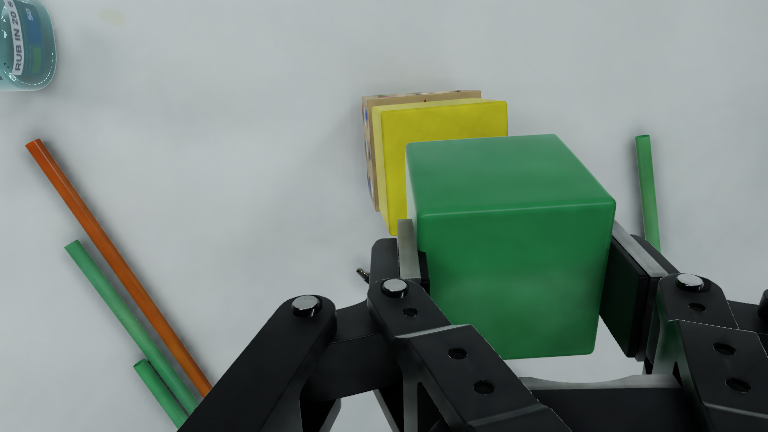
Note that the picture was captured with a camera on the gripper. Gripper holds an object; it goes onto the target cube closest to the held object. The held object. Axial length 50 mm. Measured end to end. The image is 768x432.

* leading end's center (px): (479, 204)
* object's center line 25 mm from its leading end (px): (494, 241)
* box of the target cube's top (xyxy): [379, 100, 511, 237]
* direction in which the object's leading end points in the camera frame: [-0.03, -0.46, 0.89]

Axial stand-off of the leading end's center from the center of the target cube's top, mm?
Unclear when looking along the axis: probably 19 to 43 mm. A side view would settle it.
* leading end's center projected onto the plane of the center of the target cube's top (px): (457, 187)

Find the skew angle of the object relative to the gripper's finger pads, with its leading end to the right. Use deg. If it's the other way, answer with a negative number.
-2

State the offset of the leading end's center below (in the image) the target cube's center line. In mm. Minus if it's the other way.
7.0

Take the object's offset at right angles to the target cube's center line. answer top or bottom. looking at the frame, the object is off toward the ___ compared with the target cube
bottom

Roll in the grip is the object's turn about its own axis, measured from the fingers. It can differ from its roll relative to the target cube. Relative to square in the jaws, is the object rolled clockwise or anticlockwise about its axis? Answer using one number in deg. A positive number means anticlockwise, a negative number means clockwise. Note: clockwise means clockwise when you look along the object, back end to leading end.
2

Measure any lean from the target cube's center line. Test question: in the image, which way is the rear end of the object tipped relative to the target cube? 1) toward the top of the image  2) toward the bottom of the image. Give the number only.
2

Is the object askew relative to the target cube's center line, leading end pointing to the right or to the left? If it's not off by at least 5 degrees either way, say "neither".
neither
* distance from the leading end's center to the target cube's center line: 8.1 mm
